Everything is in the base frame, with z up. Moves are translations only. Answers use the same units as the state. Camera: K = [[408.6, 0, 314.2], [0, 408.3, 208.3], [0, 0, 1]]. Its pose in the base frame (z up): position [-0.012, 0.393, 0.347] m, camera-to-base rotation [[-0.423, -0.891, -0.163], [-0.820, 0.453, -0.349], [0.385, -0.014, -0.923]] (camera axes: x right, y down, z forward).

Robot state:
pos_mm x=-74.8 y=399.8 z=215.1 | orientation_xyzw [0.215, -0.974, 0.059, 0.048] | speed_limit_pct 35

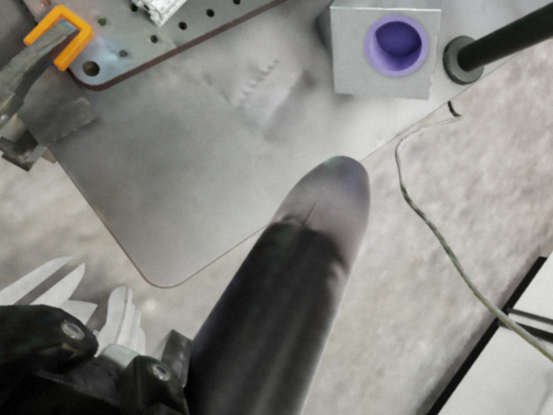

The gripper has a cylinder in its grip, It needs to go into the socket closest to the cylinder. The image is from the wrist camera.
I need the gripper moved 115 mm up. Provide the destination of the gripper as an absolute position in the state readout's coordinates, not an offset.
x=-74.8 y=399.8 z=330.1
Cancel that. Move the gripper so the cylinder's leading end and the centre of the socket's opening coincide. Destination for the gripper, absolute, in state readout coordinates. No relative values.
x=-18.1 y=284.3 z=145.5
